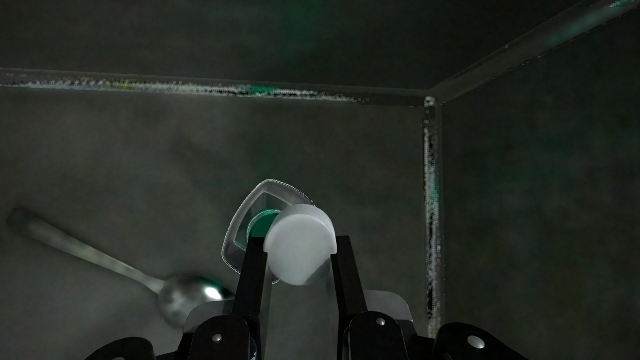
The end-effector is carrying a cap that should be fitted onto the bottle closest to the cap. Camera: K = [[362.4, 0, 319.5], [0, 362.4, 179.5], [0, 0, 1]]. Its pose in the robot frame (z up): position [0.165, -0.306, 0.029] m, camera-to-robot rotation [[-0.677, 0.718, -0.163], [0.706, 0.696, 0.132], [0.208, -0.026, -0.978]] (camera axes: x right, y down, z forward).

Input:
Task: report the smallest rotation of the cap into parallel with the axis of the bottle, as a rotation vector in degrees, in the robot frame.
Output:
[-3, -14, 0]

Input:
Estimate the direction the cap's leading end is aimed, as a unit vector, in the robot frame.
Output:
[-0.23, 0.05, -0.97]

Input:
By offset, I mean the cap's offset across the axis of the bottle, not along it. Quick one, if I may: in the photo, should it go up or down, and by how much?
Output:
Down, 2 mm

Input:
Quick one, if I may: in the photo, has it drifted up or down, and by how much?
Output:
Up, 2 mm

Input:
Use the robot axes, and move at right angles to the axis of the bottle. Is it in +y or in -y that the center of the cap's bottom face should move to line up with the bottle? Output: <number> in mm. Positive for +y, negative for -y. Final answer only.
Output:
-5

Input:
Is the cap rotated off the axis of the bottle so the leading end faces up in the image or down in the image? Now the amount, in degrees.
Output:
Up, 8°

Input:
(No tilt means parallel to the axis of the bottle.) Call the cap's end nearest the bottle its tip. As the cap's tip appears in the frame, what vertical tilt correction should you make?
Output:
Tip tilted down

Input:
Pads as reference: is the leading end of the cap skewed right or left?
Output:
Right

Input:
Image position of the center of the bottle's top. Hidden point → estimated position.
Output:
[275, 240]

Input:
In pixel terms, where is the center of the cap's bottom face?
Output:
[302, 235]

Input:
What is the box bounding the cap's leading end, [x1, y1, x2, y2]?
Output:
[269, 203, 334, 267]

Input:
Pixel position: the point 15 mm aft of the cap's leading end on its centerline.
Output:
[300, 247]

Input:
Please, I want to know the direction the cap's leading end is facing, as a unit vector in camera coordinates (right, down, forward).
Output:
[-0.01, -0.11, 0.99]

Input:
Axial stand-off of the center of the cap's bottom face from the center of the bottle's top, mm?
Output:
Hard to tell from nearly end-on: about 0 to 11 mm. A look from the side would help.

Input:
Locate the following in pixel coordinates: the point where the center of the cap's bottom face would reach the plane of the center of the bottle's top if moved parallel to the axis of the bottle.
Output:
[300, 234]

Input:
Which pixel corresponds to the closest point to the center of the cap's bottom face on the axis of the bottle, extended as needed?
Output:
[277, 242]

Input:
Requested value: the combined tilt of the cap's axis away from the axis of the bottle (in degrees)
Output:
14°
